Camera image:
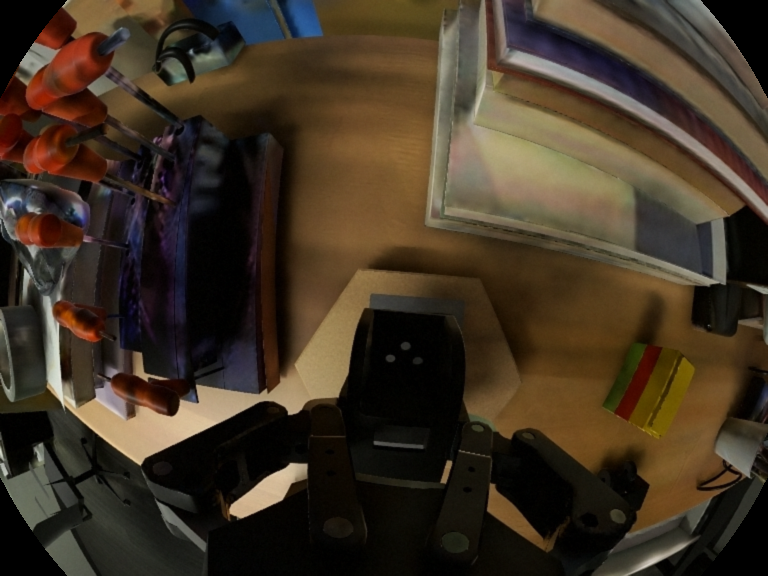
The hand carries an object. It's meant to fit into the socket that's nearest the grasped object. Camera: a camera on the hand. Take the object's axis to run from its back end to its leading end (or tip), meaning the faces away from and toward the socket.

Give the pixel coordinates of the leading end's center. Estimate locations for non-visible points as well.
(401, 383)
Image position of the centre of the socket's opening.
(410, 378)
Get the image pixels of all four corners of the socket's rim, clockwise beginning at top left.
(377, 308), (455, 314), (440, 439), (367, 433)
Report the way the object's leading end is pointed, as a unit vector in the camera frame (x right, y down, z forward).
[0.07, -0.20, 0.98]
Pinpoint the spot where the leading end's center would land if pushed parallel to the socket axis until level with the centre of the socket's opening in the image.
(401, 370)
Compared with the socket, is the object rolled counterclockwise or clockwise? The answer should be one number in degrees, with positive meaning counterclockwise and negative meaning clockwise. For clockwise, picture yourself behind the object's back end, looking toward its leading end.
-0.8
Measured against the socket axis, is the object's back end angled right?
no
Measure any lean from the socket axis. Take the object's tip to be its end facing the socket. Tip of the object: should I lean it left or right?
Left.
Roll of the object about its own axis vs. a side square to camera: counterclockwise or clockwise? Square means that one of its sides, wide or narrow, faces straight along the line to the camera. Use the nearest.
clockwise
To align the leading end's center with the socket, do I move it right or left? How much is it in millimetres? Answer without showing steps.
right, 6 mm
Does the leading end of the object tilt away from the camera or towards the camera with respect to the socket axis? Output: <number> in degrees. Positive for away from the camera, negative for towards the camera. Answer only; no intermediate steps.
-13.2
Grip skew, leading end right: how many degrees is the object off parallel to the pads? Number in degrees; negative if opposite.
-1.4
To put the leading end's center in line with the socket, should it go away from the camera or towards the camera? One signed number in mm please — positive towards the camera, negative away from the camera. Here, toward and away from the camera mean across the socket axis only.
-5
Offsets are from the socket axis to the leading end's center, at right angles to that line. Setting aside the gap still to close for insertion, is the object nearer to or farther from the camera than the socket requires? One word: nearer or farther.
nearer
